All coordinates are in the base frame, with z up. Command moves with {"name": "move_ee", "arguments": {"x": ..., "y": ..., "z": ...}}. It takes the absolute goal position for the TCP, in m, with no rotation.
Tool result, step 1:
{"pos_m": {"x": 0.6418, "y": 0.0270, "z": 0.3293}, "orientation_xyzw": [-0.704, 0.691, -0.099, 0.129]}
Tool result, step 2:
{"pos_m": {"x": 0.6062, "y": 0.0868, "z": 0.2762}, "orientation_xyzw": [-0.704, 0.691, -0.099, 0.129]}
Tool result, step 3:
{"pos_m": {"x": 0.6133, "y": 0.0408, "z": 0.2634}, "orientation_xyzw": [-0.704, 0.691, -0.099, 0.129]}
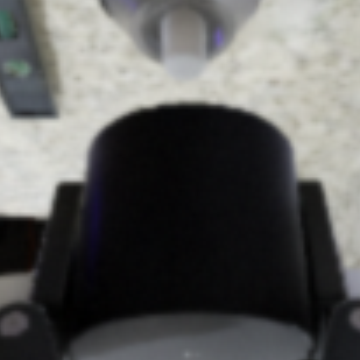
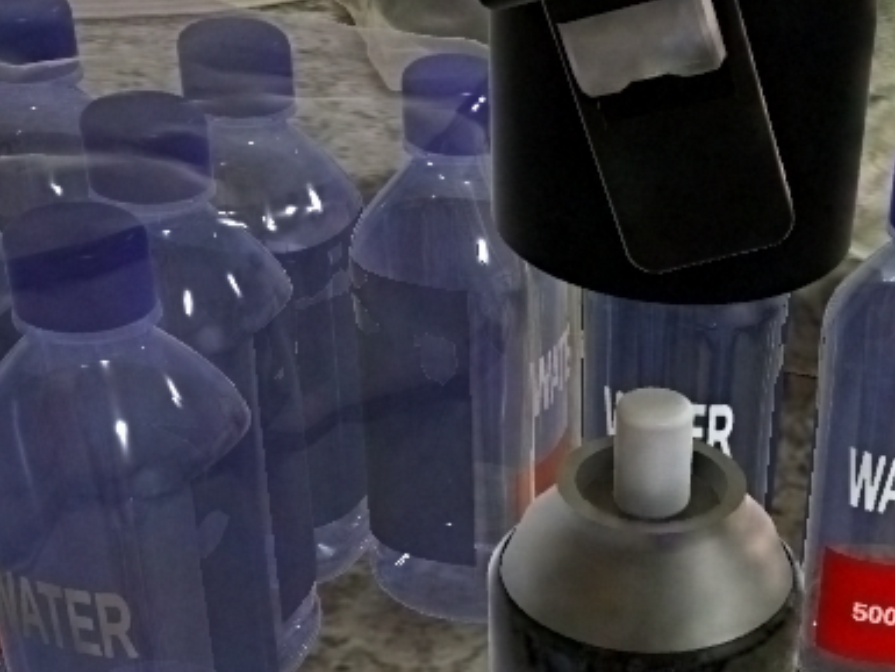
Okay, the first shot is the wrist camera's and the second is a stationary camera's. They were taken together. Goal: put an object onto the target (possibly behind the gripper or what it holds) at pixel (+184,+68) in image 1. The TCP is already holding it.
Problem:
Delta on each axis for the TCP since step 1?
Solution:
{"x": -0.0285, "y": 0.0138, "z": -0.0659}
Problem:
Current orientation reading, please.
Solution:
[-0.704, 0.691, -0.099, 0.129]
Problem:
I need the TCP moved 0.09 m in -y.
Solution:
{"name": "move_ee", "arguments": {"x": 0.6133, "y": -0.0492, "z": 0.2634}}
